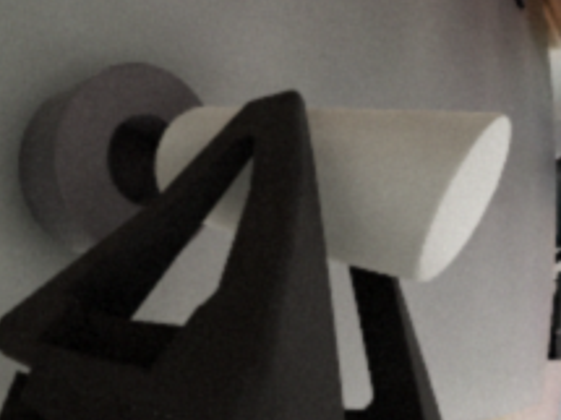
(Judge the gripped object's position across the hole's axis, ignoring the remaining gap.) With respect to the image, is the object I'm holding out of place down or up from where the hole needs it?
down
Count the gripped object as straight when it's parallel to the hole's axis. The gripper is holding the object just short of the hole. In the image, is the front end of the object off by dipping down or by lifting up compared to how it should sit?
up
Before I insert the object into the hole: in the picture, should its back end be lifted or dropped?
Lifted
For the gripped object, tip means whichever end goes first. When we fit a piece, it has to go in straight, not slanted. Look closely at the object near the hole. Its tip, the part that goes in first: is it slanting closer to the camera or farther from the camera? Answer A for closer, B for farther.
B
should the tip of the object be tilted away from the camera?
no
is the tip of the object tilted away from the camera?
yes
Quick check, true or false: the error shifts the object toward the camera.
True
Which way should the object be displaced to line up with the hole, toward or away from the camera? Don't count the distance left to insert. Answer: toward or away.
away
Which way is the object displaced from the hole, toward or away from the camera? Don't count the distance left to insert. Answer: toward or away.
toward
